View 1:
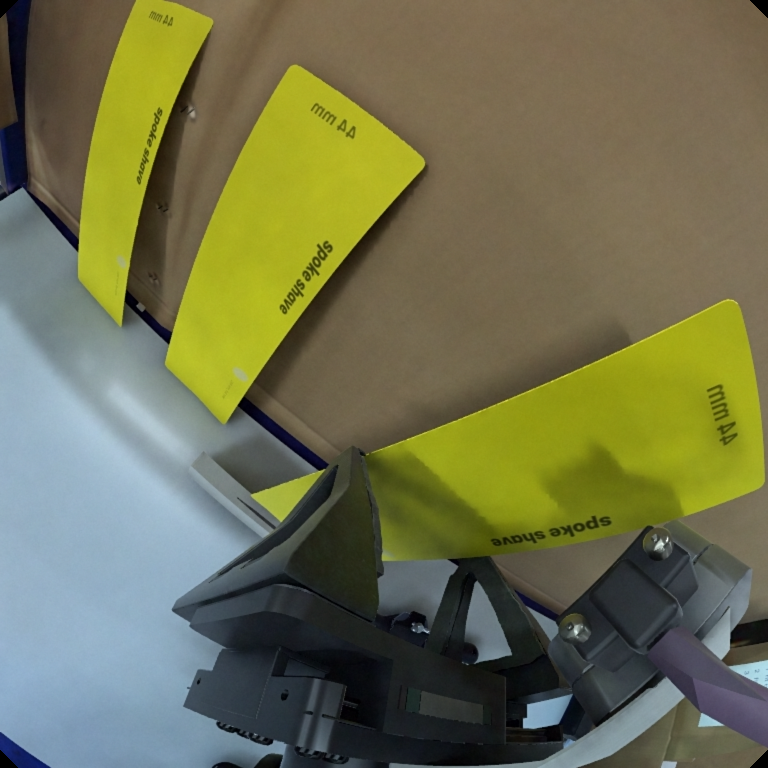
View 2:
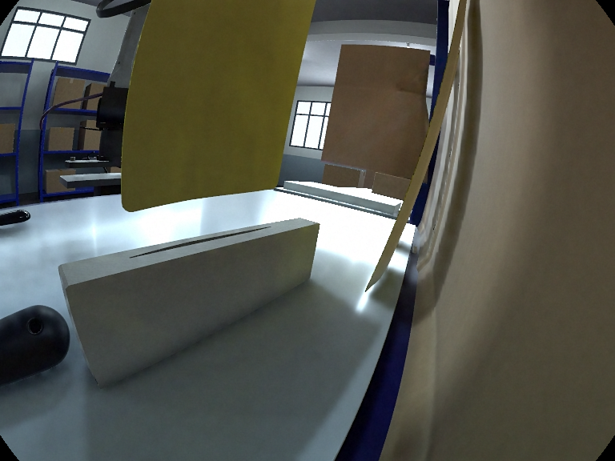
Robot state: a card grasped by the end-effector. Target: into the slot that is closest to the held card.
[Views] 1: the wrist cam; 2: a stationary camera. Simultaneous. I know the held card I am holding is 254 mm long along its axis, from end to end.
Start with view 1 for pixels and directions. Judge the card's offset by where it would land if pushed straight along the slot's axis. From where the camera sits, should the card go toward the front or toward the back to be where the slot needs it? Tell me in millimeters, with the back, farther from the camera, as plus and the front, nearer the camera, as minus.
-4 mm
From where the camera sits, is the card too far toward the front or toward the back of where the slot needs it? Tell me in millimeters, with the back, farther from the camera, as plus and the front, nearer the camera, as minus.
+4 mm
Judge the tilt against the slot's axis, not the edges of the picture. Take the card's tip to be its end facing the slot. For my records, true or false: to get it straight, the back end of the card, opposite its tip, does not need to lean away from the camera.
True
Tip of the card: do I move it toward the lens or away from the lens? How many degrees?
Away from the lens, 6°
